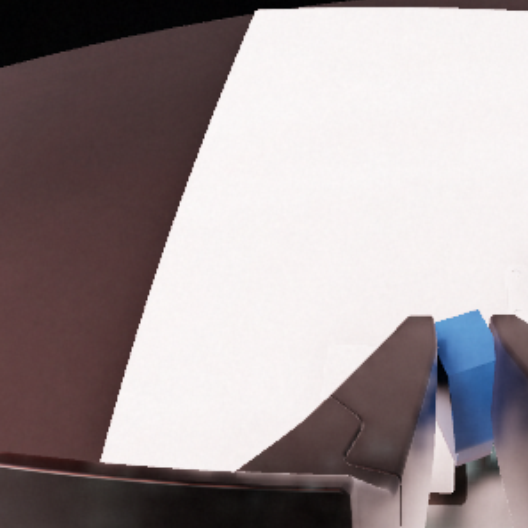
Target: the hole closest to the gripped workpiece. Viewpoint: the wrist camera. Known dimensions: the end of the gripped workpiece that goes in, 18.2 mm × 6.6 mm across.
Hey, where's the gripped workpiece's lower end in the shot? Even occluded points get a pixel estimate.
(454,418)
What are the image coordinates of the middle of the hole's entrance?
(436,448)
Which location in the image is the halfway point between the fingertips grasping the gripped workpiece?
(454,345)
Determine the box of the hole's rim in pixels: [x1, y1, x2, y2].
[415, 405, 455, 493]
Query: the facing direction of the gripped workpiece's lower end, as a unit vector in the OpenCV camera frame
[0.02, 0.64, 0.77]
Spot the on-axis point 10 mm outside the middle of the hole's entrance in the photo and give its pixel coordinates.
(437,427)
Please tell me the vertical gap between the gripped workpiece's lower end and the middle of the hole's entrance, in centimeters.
1.47
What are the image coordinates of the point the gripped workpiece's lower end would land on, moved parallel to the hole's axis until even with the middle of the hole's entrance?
(450,449)
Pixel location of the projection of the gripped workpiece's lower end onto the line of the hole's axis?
(438,416)
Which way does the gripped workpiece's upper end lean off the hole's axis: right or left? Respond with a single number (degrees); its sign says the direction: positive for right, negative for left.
0
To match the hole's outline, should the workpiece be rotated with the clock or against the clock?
with
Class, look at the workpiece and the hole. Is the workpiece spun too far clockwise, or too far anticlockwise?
anticlockwise
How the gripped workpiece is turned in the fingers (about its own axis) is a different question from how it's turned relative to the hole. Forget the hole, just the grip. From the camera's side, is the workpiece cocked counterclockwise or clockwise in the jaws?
counterclockwise
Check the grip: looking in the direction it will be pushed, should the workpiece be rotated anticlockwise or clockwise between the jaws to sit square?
It should be rotated clockwise between the jaws.
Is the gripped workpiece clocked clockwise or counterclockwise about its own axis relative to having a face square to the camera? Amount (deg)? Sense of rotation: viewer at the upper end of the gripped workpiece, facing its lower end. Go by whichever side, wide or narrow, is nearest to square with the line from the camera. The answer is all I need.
29° counterclockwise
